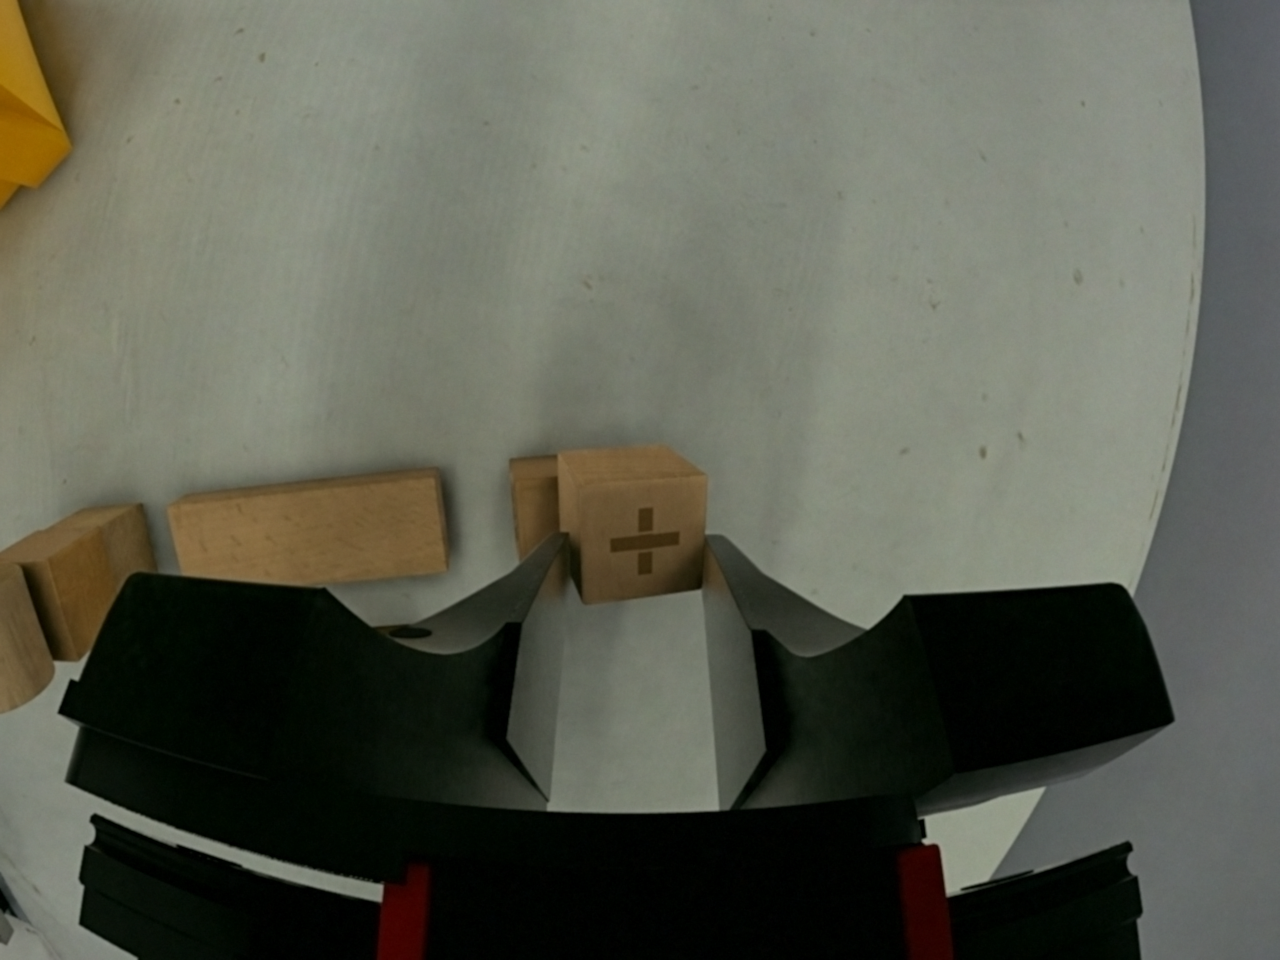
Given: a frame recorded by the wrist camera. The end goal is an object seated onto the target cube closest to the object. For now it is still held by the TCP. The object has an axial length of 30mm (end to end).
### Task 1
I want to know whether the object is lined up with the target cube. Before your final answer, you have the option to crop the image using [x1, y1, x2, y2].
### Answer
[450, 370, 740, 660]
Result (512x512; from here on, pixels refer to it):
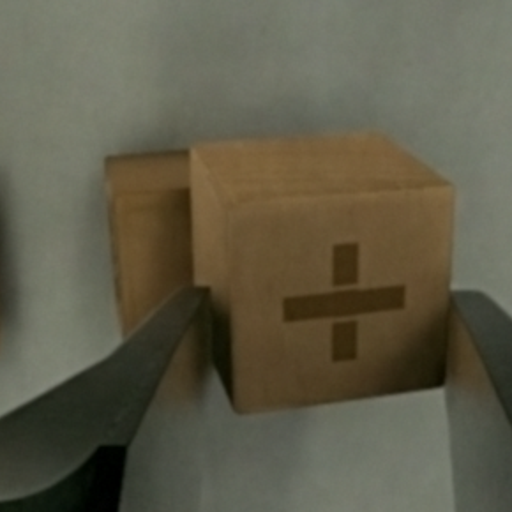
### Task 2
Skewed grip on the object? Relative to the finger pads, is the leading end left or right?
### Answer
Left
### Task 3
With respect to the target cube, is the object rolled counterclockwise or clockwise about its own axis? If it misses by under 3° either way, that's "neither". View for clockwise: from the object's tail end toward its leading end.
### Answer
neither
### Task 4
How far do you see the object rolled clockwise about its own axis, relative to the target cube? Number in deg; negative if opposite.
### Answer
1
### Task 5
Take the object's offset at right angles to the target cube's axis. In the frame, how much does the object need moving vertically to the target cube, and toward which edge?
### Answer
8.2 mm, toward the bottom edge
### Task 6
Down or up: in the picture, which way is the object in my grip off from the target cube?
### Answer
up
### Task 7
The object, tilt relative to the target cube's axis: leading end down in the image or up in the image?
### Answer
Up
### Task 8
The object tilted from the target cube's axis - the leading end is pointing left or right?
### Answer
Left
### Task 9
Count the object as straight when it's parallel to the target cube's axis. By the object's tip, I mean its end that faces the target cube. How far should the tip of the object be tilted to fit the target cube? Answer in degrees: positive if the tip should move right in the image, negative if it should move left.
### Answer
+2°
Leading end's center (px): [287, 229]
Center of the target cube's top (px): [215, 279]
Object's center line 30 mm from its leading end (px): [345, 303]
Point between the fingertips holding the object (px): [323, 307]
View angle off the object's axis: 24°
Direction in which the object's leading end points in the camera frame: [-0.29, -0.29, 0.91]
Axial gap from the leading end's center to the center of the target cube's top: 3.1 mm
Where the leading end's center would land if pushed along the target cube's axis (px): [283, 224]
